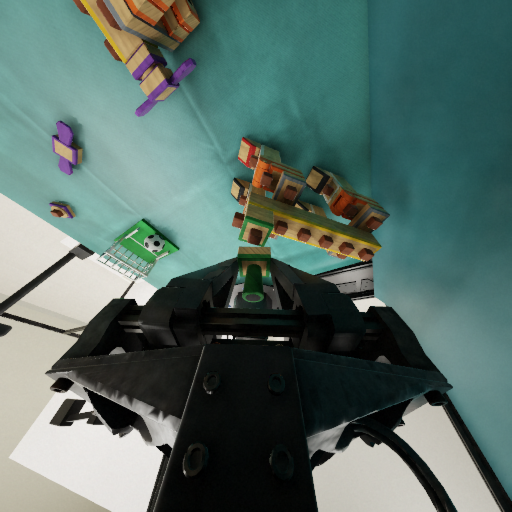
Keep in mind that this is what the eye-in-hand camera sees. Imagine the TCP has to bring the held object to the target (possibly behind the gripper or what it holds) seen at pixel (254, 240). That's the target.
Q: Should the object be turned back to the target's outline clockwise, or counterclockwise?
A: clockwise
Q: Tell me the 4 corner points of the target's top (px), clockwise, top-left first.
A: (250, 234), (262, 237), (258, 246), (247, 243)
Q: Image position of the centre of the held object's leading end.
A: (254, 256)
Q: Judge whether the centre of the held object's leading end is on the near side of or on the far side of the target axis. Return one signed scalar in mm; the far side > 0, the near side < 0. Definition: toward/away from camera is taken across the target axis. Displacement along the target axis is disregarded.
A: 13
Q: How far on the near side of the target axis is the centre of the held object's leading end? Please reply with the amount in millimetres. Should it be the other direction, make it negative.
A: -13
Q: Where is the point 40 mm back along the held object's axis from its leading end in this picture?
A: (253, 290)
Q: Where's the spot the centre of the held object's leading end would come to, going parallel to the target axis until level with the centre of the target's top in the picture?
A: (255, 249)
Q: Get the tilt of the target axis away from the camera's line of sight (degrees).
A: 40°
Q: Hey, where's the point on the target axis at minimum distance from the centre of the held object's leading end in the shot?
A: (253, 247)
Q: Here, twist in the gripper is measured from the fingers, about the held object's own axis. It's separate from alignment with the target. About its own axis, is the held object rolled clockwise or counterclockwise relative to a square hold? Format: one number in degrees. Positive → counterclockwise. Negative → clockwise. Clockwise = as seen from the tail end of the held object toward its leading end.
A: 1
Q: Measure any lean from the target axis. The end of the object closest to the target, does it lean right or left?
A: It leans left.
